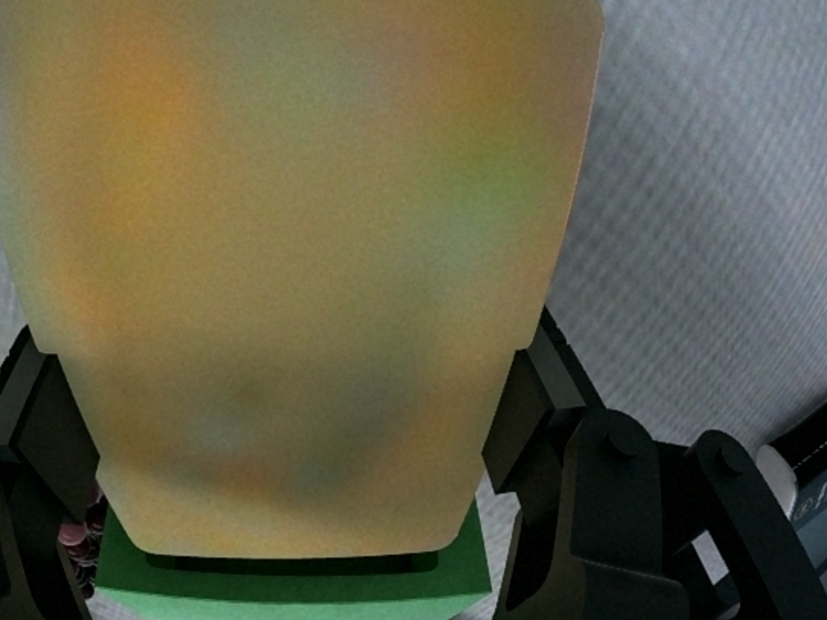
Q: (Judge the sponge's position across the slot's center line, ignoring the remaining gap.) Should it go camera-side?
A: No.
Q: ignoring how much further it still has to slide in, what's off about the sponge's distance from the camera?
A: it's too close
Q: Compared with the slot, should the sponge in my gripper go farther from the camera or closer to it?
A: It should go farther from the camera.
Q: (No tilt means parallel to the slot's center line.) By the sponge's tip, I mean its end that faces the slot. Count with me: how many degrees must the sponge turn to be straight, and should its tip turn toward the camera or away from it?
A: 11.3 degrees, away from the camera.
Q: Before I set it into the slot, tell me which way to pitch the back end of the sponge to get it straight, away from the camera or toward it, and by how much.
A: Toward the camera by 11.3°
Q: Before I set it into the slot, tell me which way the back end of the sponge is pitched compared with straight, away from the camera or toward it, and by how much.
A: Away from the camera by 11.3°
